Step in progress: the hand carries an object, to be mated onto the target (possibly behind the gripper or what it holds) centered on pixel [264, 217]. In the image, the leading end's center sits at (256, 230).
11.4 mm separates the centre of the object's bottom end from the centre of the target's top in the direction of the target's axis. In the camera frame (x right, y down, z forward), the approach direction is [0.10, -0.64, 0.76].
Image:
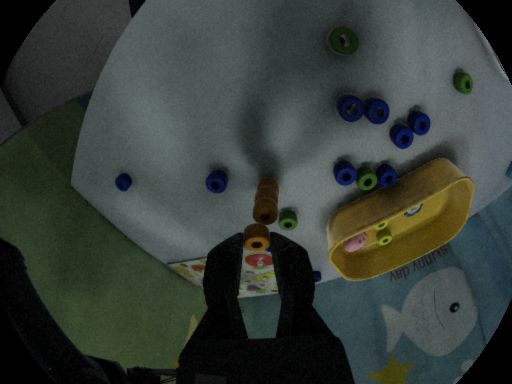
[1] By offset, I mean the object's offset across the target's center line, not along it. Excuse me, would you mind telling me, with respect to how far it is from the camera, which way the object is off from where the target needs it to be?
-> Too far from the camera
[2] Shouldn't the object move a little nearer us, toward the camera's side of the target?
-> Yes
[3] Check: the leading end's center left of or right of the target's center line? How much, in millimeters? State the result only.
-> 7.6 mm left
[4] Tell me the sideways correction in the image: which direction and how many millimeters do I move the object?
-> Right, 7.6 mm
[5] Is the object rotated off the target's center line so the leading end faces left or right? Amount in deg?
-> 7 deg left
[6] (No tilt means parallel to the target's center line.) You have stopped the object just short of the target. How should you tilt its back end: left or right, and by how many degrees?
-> Left, 7°
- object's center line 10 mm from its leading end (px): (256, 237)
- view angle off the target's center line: 47 deg
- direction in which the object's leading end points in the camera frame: [-0.03, -0.63, 0.77]
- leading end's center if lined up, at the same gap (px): (264, 225)
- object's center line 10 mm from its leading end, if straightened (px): (255, 237)
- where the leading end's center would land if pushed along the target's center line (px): (257, 222)
